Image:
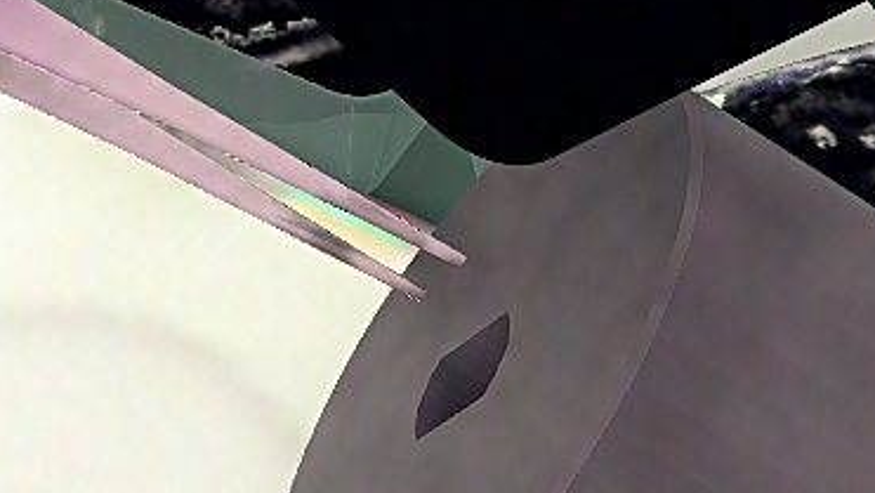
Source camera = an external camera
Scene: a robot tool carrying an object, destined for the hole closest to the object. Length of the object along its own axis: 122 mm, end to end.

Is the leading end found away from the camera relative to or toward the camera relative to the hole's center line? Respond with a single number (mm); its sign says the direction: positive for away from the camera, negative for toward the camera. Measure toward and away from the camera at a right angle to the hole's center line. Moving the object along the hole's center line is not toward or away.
7.5

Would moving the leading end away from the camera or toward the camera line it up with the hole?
toward

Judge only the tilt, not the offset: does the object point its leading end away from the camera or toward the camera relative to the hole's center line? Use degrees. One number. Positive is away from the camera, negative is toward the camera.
-3

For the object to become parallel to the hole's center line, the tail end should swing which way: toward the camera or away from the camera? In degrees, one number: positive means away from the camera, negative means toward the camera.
-3

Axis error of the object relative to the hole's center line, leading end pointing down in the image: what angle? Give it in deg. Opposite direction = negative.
-2
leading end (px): (442, 279)
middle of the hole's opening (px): (461, 376)
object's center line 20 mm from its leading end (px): (178, 134)
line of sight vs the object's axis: 74 degrees
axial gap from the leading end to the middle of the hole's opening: 2.0 mm
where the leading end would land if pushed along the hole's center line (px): (467, 293)
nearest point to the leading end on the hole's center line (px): (436, 361)
